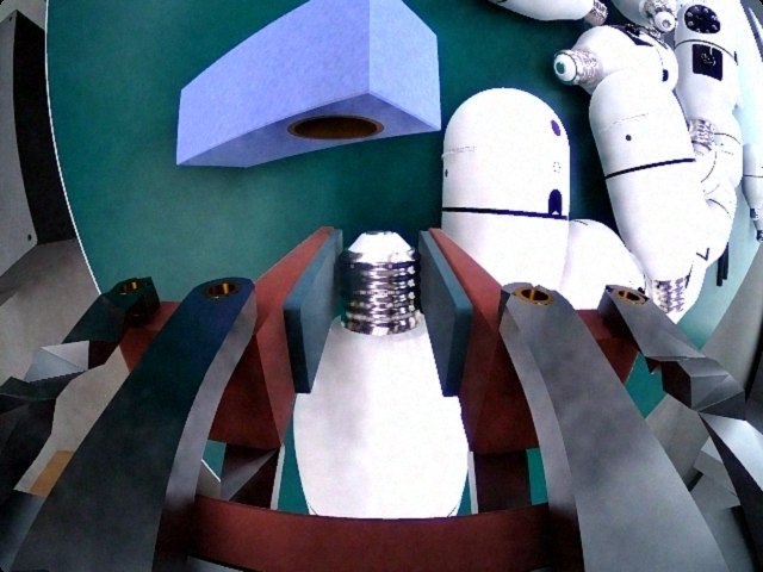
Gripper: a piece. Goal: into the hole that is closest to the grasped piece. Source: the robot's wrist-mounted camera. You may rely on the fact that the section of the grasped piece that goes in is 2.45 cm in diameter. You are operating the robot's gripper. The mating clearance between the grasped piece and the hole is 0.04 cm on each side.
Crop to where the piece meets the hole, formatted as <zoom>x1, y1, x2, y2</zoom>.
<zoom>160, 10, 600, 450</zoom>
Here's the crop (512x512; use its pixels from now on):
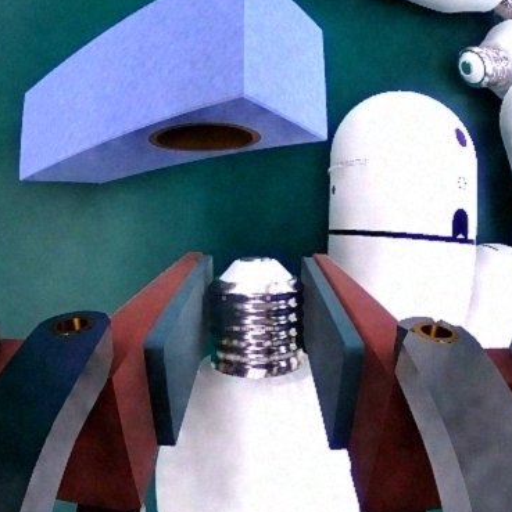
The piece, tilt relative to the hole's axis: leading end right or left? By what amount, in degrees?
Left, 0.5°
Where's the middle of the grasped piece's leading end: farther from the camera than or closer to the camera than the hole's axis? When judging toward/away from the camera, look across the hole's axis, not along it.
Closer
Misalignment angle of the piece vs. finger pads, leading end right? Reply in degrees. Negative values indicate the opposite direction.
-1.8
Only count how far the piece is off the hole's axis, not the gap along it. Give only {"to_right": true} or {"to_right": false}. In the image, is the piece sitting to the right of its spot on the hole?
{"to_right": true}
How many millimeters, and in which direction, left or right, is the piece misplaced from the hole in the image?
12.8 mm, right
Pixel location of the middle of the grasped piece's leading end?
[255, 257]
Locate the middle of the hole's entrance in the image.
[204, 138]
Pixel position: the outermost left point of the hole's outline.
[157, 141]
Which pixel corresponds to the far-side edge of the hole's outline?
[207, 149]
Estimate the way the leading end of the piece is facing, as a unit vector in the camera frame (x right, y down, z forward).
[-0.01, -0.97, -0.24]
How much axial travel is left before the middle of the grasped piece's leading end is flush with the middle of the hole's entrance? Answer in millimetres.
32.0 mm
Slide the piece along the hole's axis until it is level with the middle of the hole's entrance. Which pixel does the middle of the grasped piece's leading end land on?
[254, 134]
